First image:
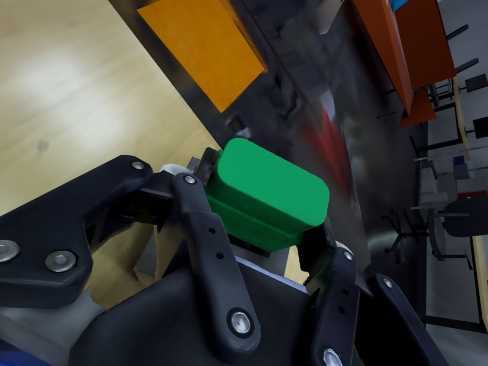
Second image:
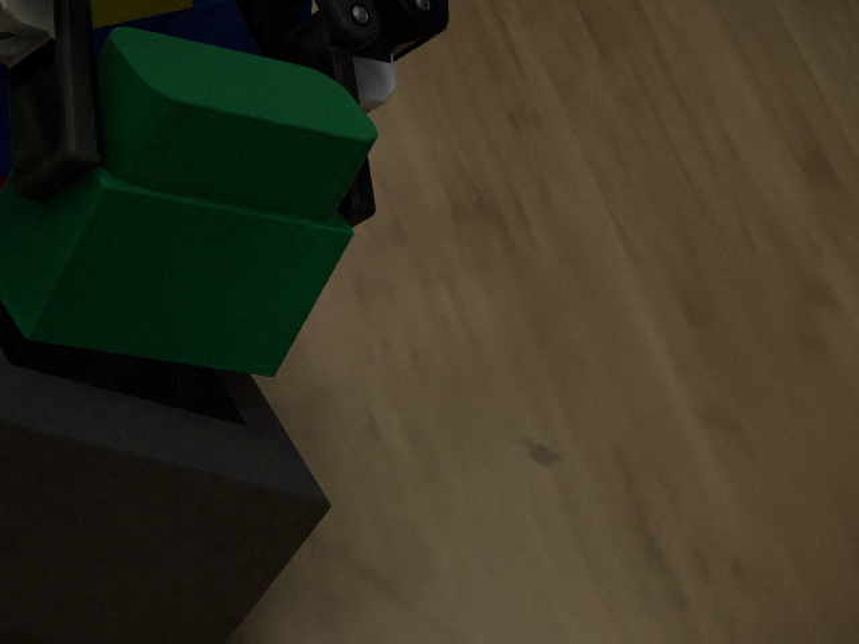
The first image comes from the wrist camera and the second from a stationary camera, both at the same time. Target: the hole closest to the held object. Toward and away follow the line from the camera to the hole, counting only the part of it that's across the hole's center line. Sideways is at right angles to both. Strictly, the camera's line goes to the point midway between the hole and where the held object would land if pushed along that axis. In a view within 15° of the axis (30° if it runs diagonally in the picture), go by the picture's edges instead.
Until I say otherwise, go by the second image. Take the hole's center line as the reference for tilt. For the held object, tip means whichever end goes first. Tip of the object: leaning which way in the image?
Right
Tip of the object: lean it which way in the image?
Left
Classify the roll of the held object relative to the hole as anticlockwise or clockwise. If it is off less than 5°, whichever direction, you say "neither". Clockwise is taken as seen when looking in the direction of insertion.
neither
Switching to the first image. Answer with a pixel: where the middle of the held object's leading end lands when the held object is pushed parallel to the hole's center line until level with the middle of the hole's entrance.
[235, 218]
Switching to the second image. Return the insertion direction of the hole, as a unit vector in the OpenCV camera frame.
[-0.57, 0.74, 0.35]
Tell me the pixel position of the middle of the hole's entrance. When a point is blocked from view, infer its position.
[103, 345]
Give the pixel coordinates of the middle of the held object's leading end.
[124, 314]
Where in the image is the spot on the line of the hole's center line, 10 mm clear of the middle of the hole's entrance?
[128, 309]
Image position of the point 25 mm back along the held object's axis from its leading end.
[176, 217]
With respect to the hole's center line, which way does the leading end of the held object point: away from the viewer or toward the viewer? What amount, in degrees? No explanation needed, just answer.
Away, 2°
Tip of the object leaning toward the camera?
No
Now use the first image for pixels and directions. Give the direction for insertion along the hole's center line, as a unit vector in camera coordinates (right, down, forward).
[-0.25, 0.47, 0.84]
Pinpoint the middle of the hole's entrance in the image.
[232, 219]
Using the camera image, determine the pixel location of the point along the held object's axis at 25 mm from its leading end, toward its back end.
[251, 202]
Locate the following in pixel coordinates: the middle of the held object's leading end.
[238, 213]
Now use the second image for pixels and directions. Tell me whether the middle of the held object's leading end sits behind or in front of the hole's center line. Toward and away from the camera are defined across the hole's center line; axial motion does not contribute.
In front
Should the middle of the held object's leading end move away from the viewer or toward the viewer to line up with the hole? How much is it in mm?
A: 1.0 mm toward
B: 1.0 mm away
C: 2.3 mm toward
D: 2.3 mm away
D
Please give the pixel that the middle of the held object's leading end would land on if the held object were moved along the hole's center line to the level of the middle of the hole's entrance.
[99, 348]
